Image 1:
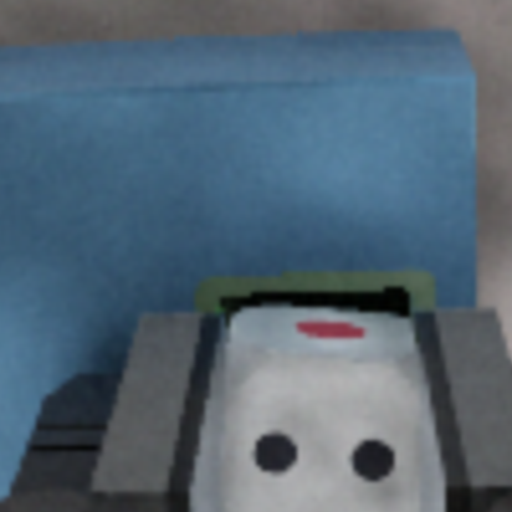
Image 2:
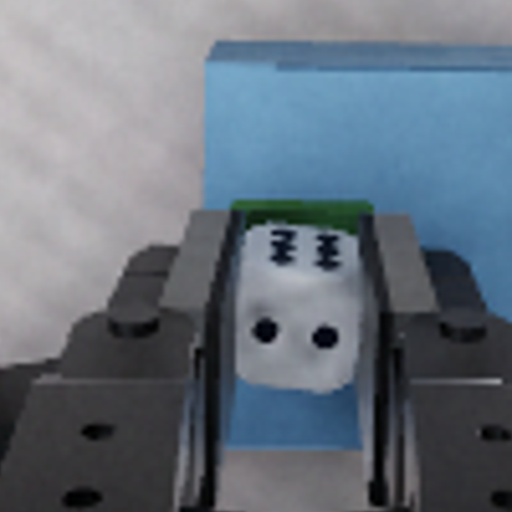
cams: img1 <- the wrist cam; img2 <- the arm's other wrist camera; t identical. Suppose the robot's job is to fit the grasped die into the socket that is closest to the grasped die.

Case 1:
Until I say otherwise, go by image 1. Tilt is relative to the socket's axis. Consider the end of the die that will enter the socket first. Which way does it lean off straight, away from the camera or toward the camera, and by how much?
Away from the camera, 6°

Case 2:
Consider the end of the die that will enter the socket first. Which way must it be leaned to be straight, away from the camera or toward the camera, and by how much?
Toward the camera, 6°

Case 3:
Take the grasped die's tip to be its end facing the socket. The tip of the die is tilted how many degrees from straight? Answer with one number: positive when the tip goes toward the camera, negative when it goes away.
-6°

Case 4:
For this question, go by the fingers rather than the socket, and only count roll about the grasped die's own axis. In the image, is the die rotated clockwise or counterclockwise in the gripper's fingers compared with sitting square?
clockwise

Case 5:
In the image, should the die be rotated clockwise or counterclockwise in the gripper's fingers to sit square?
counterclockwise

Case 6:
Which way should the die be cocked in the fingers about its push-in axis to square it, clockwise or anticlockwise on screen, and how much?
anticlockwise, 6°

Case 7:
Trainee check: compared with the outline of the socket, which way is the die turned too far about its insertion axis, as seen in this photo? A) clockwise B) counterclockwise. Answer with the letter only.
A
